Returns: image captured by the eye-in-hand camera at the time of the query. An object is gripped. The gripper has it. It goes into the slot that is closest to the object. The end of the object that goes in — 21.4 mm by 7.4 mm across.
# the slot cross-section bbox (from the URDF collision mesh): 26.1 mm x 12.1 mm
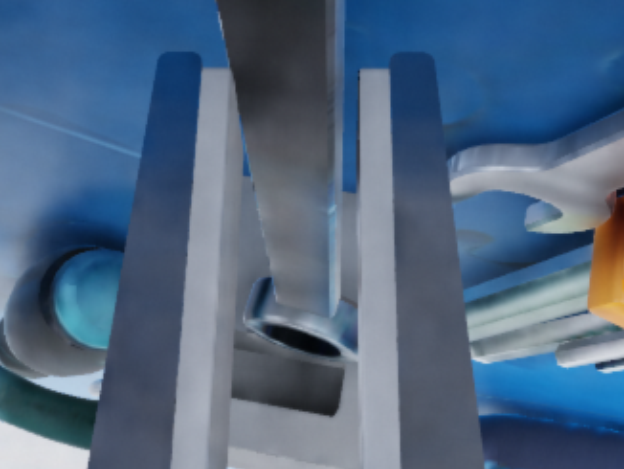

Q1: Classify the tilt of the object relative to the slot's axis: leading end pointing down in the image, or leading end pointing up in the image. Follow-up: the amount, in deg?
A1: 0 degrees
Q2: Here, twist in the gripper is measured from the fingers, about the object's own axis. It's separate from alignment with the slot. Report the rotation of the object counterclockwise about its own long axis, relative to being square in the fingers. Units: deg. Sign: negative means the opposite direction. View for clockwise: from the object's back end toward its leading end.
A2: -16
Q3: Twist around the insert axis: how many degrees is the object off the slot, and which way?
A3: 6°, clockwise
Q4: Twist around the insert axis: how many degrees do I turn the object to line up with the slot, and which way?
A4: 6°, counterclockwise
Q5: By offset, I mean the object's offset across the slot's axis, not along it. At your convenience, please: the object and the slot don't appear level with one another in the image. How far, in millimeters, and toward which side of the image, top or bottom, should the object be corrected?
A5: Toward the bottom, 5 mm
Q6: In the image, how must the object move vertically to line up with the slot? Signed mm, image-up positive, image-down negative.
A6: -5 mm
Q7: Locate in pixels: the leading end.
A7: [310, 335]
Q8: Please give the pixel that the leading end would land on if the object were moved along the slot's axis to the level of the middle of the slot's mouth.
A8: [311, 341]
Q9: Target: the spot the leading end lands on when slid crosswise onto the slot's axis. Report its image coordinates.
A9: [269, 365]
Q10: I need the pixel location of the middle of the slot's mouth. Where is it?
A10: [271, 370]
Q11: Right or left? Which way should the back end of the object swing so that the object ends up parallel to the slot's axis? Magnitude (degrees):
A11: Left, 1 degree
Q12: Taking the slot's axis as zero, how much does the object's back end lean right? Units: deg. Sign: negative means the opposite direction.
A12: +1
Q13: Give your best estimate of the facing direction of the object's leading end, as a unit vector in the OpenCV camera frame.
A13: [0.06, 0.46, 0.89]
